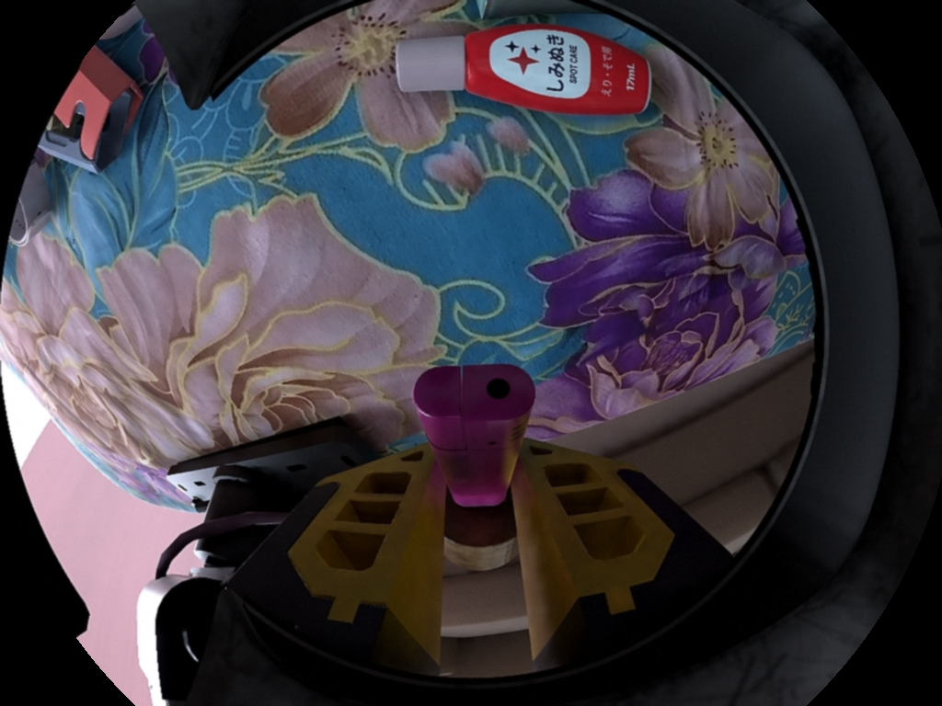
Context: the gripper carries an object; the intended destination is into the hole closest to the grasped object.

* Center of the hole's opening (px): [479, 495]
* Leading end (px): [479, 493]
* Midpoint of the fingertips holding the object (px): [477, 453]
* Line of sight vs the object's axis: 12°
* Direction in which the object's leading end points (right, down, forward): [0.03, 0.58, 0.81]
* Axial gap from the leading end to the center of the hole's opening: 3.0 mm
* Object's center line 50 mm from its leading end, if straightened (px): [475, 404]
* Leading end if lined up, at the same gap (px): [479, 492]

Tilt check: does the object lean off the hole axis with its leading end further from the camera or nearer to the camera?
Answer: Further

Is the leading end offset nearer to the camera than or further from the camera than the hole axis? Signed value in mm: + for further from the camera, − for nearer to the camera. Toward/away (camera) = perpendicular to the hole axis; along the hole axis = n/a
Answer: -0.4
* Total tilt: 16°
